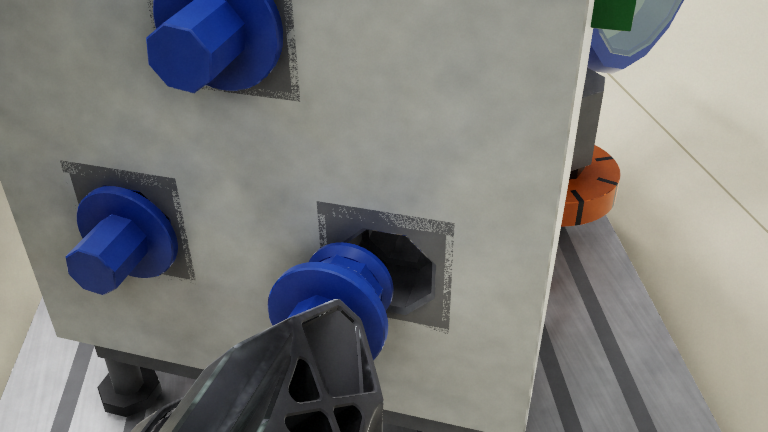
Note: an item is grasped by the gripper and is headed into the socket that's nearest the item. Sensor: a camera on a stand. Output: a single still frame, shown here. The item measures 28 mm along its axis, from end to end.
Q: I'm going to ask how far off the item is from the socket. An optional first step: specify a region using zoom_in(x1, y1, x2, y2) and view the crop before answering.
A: zoom_in(220, 142, 510, 432)
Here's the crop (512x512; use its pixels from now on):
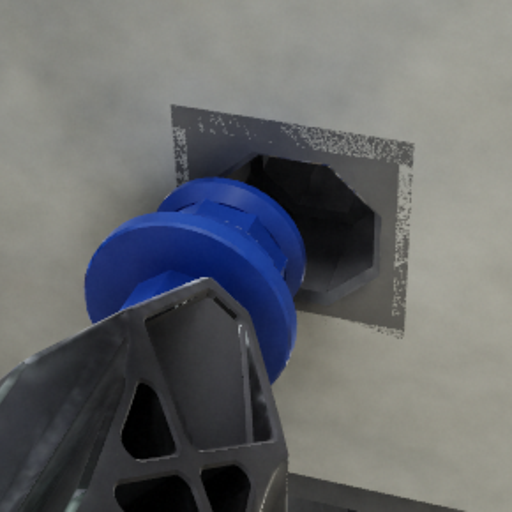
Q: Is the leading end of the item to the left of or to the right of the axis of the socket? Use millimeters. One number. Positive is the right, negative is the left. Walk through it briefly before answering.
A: Leading end at [235, 237], socket at [291, 230]
Gap along the axis ≈ 2.5 mm
Pushed straight in, it lands at [242, 224]
Its miss has a component of 47.7 px to the left
Scale that way ≈ 8.81 px/mm
Offset = 47.7 / 8.81 = 5.4 mm
Answer: -5.4
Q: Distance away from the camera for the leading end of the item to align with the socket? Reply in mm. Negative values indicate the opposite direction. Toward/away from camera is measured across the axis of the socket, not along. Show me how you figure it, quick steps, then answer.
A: Leading end at [235, 237], socket at [291, 230]
Gap along the axis ≈ 2.5 mm
Pushed straight in, it lands at [242, 224]
Its miss has a component of 15.0 px further from the camera
Scale that way ≈ 6.44 px/mm
Offset = 15.0 / 6.44 = 2.3 mm
Answer: -2.3
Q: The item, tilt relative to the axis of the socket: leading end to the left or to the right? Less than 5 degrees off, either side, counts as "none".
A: none
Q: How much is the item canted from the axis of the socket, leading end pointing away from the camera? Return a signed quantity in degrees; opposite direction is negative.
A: +5
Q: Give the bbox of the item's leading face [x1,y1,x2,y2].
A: [164, 172, 307, 300]
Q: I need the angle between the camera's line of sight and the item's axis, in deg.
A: 39 degrees
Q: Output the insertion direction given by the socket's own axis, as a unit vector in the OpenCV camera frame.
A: [0.28, -0.56, 0.78]
